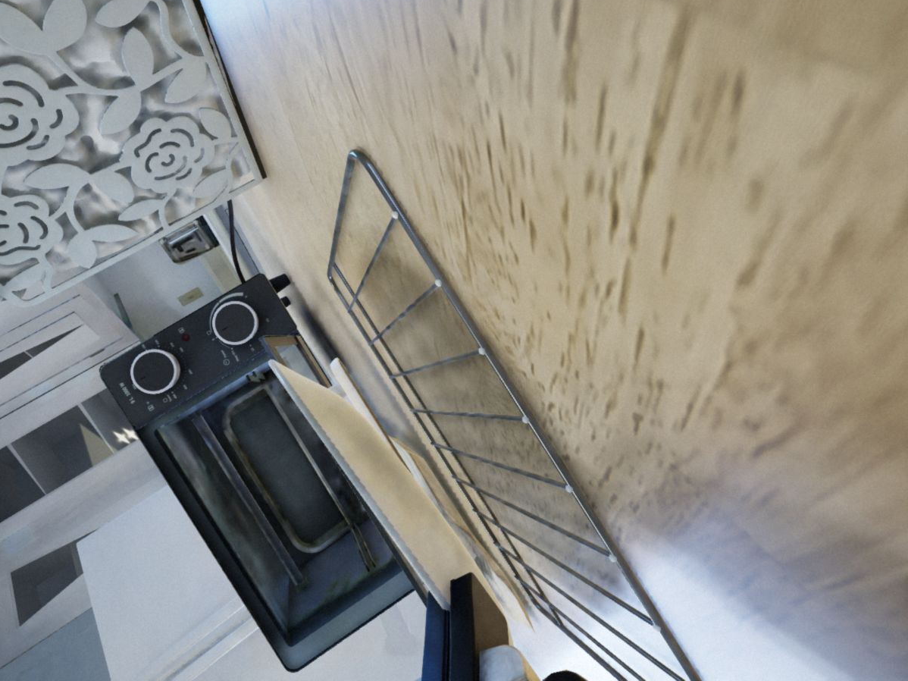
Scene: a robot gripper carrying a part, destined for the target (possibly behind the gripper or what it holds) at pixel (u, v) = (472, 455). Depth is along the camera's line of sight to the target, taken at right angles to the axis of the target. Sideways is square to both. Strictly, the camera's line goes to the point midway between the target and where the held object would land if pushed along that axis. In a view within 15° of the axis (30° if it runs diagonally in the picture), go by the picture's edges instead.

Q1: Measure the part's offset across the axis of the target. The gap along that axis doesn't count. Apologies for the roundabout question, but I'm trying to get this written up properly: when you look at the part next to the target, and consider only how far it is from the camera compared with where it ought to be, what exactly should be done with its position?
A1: Move it farther from the camera
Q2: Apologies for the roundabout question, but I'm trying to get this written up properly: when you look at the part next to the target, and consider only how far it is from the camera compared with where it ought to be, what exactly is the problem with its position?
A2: It's too close to the camera
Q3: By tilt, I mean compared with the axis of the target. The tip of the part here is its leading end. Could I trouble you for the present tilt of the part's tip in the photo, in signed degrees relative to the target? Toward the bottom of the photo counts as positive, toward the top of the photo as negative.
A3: -3°
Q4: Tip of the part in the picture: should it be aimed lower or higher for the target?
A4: lower
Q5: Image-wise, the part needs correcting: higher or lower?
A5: Higher
